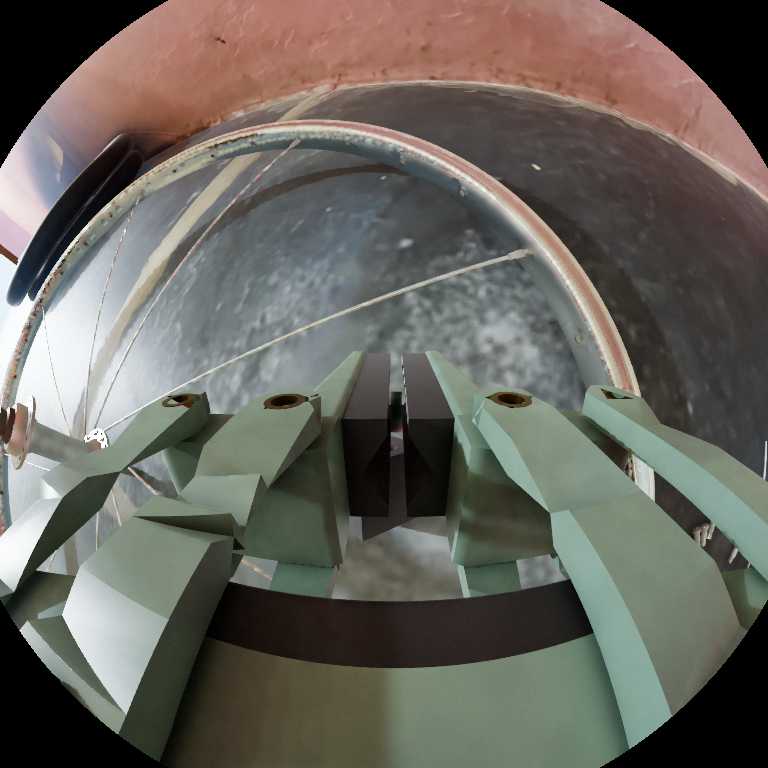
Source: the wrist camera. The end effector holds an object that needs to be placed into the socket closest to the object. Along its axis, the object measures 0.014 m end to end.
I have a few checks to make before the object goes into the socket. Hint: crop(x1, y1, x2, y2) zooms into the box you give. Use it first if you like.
crop(340, 350, 470, 480)
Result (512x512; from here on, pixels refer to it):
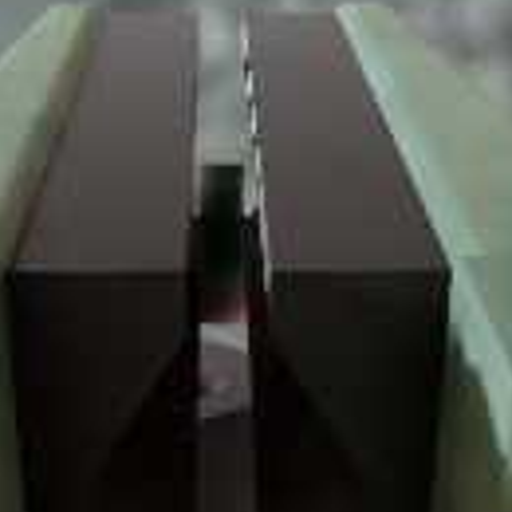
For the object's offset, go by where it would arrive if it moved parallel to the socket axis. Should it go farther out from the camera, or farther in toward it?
Farther out from the camera, 6.8 mm.
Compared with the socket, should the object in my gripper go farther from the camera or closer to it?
It should go farther from the camera.
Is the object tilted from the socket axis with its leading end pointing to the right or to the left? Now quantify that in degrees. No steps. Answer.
1° left
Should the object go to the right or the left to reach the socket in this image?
The left
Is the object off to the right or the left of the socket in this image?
The right
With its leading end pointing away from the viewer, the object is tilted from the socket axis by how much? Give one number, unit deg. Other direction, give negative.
-7
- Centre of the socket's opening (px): (188, 385)
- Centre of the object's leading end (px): (221, 323)
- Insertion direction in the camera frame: [0.02, 1.00, 0.09]
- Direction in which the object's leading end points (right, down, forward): [0.00, 1.00, -0.02]
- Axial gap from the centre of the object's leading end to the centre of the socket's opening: 7.7 mm
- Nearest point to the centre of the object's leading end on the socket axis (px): (186, 304)
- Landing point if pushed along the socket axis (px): (222, 408)
